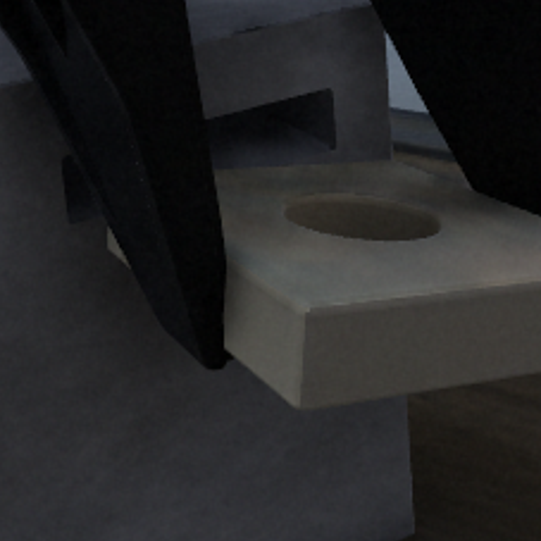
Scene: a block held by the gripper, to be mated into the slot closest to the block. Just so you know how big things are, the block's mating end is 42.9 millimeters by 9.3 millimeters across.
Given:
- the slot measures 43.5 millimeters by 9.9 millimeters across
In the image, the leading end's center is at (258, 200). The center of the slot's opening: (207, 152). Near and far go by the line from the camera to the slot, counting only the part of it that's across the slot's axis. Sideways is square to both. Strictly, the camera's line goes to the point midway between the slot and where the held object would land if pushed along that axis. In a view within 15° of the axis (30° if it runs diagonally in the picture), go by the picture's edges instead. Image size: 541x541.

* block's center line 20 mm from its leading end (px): (343, 247)
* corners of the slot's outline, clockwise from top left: (60, 157), (332, 86), (336, 148), (68, 225)
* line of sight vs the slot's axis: 33°
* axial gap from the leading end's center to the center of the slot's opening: 14.2 mm
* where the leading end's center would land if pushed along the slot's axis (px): (208, 167)
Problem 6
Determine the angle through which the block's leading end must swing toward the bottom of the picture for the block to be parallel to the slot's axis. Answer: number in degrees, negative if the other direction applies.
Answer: -2
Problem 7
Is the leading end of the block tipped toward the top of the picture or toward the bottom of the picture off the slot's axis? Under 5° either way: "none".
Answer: none
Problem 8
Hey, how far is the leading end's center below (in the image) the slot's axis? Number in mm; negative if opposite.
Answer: 1.7
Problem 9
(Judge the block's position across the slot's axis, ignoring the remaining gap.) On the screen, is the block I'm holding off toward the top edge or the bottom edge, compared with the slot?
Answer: bottom
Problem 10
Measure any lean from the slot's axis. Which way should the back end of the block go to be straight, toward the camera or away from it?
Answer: Away from the camera, by 3°.
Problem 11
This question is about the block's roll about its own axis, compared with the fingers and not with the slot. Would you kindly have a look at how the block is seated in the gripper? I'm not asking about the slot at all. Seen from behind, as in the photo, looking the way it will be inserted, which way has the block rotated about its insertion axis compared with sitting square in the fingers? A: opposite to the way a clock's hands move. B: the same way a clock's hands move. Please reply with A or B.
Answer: B
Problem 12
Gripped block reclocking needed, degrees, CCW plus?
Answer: +10°
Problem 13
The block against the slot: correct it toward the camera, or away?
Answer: toward the camera
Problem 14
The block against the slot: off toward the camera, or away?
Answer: away
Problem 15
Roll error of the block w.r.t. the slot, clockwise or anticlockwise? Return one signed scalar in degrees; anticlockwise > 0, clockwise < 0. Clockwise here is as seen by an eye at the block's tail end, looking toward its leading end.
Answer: -11
